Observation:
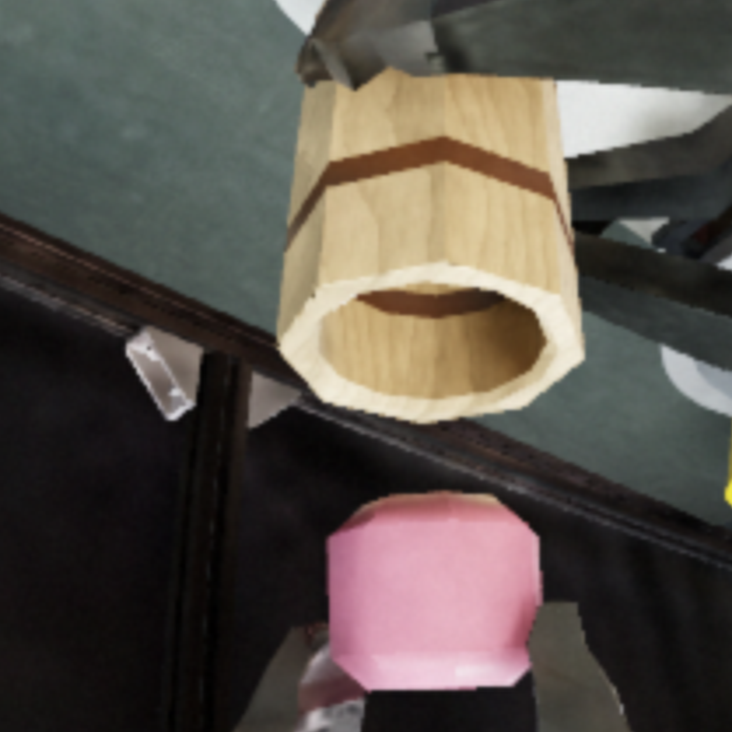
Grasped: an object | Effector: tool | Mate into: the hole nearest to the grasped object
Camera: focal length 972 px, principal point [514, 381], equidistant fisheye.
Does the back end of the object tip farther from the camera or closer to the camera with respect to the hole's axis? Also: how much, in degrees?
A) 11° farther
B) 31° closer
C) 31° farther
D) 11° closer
A

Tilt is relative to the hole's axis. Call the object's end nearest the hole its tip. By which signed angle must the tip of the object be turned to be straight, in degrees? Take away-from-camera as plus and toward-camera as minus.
+11°

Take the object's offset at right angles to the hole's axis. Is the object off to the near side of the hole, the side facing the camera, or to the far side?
far

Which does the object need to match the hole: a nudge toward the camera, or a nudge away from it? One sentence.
It needs a nudge toward the camera.

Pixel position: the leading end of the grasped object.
[433, 506]

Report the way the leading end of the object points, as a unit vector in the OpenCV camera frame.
[-0.05, -0.95, 0.31]

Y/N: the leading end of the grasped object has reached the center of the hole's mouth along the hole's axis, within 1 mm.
No

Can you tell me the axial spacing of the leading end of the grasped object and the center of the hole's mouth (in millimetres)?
23 mm

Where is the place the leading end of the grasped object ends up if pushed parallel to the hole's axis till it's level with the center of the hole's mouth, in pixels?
[431, 364]
